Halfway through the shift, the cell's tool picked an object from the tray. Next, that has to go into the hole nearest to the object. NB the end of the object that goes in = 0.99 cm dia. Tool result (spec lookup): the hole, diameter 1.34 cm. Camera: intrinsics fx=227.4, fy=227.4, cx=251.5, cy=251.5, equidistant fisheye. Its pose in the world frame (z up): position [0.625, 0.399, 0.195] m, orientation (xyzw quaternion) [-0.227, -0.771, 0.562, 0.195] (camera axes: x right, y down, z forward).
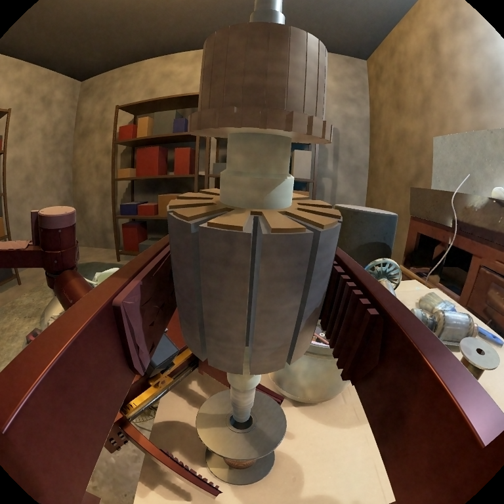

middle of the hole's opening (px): x=241, y=420
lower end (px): x=241, y=415
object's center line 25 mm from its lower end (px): x=242, y=397
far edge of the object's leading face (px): x=241, y=408
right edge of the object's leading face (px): x=249, y=416
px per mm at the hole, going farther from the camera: 1.3
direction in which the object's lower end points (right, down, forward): [-0.06, 0.91, 0.42]
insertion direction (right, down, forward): [-0.05, 0.96, 0.29]
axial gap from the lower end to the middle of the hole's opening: 6 mm
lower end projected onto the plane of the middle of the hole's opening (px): x=241, y=420
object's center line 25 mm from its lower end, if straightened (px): x=242, y=391
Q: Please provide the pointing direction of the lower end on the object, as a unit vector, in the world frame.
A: [-0.06, -0.12, -0.99]
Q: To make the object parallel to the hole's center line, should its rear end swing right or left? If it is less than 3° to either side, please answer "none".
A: none
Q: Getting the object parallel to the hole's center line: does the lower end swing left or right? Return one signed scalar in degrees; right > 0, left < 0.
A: 0.8
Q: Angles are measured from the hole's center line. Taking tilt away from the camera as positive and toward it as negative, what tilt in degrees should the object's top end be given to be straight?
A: +7.7°
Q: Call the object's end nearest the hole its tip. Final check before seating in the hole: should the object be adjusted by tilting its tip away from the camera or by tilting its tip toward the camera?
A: It should be adjusted by tilting its tip 7.7° toward the camera.
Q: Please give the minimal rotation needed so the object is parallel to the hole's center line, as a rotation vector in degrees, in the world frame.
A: [7, -4, 0]
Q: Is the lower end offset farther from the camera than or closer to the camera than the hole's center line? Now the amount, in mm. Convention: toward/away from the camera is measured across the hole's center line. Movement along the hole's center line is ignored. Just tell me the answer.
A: 0 mm
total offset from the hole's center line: 0 mm
